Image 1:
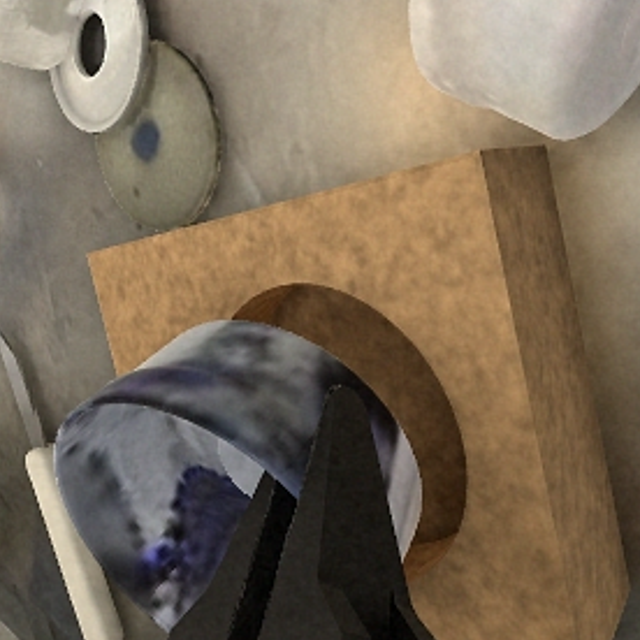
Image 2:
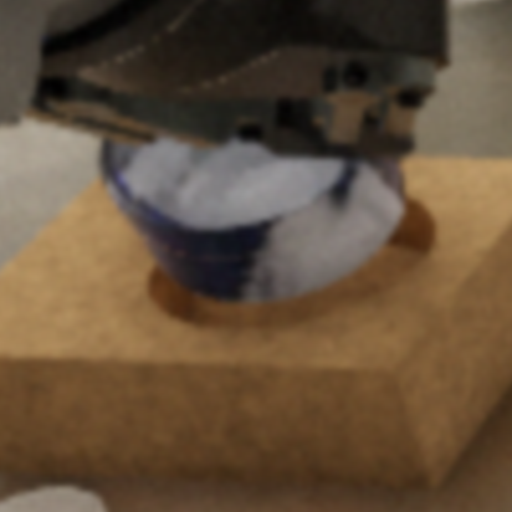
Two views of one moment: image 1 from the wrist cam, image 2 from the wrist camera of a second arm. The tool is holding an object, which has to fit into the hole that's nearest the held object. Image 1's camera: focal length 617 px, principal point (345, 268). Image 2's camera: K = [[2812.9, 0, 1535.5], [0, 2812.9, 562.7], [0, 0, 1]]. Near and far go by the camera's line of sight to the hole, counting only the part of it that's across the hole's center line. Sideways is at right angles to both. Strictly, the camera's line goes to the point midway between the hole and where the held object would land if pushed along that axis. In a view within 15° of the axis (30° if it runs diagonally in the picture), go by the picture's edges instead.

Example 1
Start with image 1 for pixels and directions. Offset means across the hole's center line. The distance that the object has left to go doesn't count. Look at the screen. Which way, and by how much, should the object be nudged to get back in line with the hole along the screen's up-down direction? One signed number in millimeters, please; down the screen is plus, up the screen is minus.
+3.0 mm
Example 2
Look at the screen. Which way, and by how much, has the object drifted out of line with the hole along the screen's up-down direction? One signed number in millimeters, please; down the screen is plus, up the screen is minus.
-3.0 mm
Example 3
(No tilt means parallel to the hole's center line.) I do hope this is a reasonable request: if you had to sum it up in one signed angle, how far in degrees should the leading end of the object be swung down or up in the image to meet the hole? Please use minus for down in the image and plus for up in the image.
-16°
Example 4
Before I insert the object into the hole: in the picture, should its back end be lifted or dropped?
Lifted
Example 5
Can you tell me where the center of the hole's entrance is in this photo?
(321, 437)
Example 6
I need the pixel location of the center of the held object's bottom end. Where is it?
(284, 443)
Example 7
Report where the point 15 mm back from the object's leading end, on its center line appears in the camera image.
(241, 498)
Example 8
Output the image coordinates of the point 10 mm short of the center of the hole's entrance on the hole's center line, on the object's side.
(290, 458)
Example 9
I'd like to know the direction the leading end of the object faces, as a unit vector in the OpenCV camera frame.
[0.43, -0.43, 0.79]
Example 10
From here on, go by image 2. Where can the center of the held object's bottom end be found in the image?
(281, 216)
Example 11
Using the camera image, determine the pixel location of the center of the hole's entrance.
(293, 255)
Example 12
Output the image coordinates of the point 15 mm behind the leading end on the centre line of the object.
(259, 171)
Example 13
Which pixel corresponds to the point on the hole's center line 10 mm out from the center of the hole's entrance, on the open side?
(281, 218)
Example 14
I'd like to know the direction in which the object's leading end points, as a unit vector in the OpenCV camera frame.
[-0.02, 0.59, 0.81]
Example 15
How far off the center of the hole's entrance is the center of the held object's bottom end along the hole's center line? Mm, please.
9.2 mm
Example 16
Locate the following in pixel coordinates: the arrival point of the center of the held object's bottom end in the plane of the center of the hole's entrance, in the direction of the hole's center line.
(292, 249)
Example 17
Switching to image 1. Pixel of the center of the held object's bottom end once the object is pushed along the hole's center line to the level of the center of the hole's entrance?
(312, 425)
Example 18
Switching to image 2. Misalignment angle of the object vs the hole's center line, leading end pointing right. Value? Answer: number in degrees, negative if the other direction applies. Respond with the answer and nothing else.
5
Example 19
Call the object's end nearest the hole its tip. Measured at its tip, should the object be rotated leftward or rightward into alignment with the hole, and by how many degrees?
Leftward, 5°
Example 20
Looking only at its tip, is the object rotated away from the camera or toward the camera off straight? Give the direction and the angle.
Away from the camera, 16°
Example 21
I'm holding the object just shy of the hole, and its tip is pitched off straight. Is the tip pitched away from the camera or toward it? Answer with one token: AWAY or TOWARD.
AWAY
